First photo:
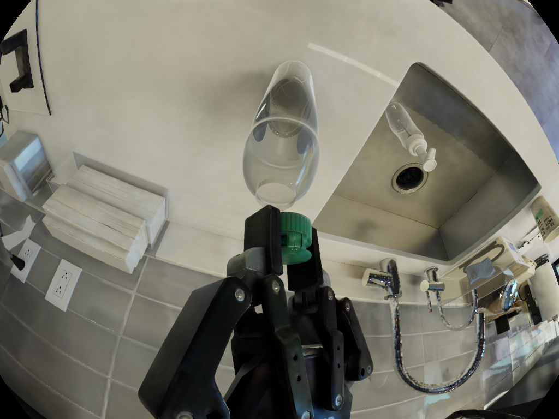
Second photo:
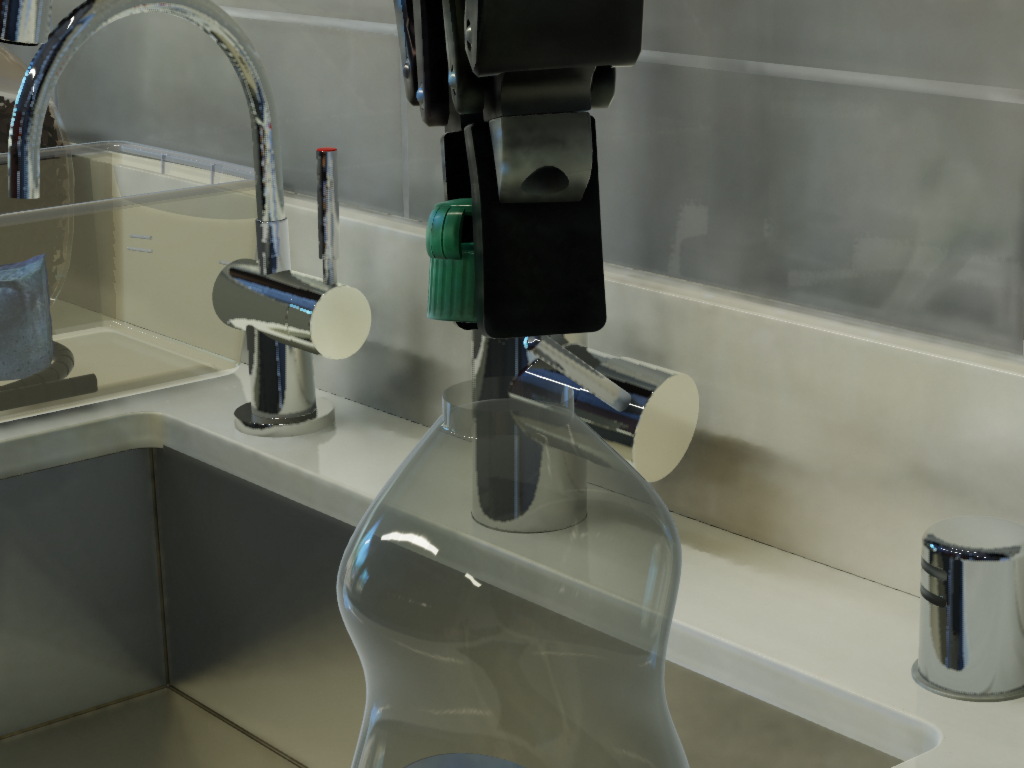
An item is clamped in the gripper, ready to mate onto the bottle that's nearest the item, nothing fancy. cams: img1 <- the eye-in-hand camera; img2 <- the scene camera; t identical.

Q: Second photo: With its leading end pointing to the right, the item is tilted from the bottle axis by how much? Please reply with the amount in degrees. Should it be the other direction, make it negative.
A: -4
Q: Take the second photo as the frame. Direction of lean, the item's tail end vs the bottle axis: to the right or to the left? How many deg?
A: right, 4 degrees
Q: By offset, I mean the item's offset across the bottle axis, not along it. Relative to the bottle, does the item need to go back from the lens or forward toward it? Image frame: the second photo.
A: Forward toward the lens, 13 mm.
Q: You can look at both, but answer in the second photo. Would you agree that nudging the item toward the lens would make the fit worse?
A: No
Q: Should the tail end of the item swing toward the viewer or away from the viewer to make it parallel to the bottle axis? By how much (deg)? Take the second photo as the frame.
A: toward, 11 degrees
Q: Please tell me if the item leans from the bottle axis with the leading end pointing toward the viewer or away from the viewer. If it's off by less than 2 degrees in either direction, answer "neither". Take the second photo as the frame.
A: toward
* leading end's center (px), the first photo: (285, 223)
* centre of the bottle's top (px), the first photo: (276, 192)
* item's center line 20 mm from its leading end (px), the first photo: (285, 256)
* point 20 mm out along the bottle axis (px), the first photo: (272, 219)
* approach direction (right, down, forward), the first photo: [0.09, -0.75, 0.66]
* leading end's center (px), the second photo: (509, 321)
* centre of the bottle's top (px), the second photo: (508, 416)
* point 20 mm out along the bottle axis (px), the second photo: (505, 306)
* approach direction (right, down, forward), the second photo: [0.02, 0.96, 0.27]
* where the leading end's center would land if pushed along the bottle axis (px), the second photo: (510, 396)
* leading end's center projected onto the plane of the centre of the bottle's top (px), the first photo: (287, 206)
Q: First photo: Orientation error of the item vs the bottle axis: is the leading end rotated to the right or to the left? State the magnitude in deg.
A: left, 4 degrees
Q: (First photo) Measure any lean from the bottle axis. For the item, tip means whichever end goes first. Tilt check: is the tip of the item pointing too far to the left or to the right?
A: left
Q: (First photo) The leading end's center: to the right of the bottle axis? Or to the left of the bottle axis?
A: right
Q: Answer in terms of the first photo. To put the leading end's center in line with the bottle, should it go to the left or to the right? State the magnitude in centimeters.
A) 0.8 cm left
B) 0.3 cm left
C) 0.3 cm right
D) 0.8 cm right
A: A
